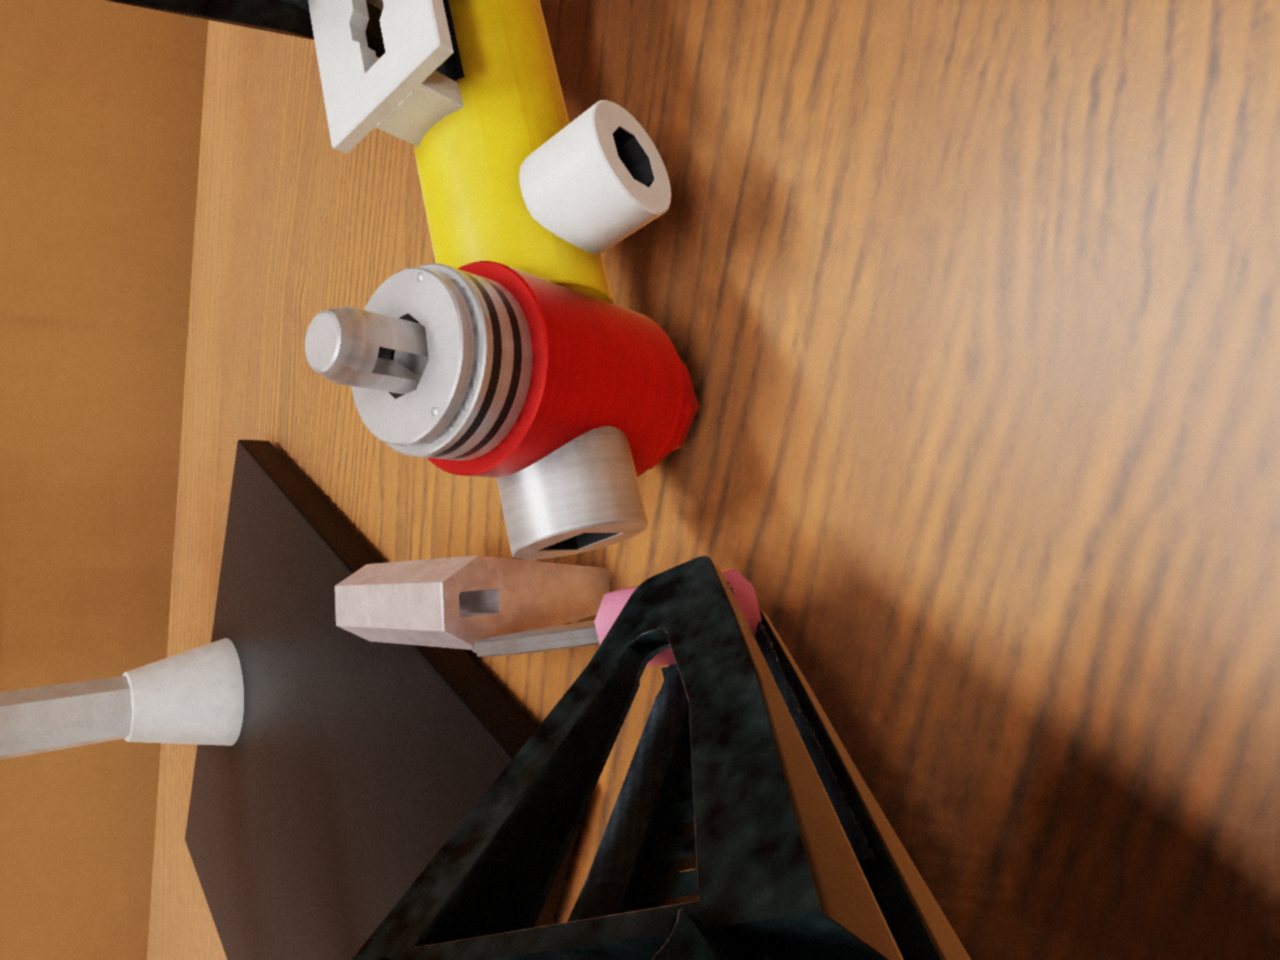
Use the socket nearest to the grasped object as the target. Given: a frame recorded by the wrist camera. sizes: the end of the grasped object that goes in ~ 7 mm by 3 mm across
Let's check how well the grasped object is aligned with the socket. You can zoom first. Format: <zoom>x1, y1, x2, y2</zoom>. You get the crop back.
<zoom>410, 530, 590, 710</zoom>
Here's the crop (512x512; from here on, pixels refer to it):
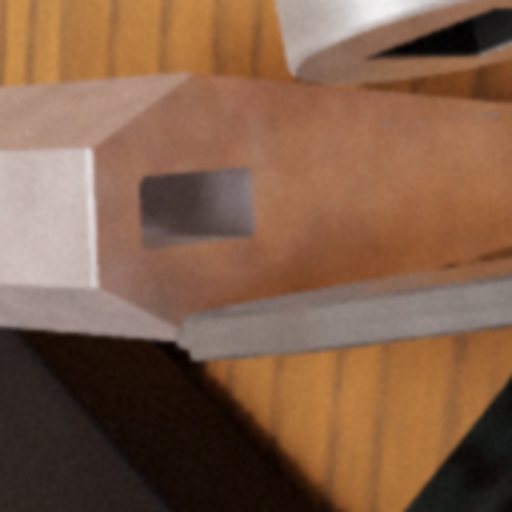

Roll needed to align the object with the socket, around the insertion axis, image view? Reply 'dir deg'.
cw 8

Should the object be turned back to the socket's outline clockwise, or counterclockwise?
clockwise

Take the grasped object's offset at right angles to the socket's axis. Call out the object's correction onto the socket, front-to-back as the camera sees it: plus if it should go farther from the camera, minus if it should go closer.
+1 mm

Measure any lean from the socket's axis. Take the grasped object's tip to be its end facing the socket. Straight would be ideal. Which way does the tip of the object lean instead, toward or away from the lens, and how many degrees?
Toward the lens, 6°

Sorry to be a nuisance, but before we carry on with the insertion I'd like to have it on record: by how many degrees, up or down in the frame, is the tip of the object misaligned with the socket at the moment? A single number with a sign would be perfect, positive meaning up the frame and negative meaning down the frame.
-7°

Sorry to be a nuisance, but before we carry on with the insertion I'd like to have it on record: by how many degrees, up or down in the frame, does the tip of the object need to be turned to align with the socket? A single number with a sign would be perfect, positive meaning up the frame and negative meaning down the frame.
+7°

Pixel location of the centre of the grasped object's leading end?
[180, 338]

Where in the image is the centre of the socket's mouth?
[198, 207]

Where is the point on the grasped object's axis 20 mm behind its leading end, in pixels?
[381, 310]

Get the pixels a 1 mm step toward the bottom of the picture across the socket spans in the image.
15.0

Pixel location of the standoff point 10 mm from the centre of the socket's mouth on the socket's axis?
[280, 207]

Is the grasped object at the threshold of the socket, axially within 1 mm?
Yes

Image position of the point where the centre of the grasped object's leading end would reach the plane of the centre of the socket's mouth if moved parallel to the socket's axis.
[178, 338]
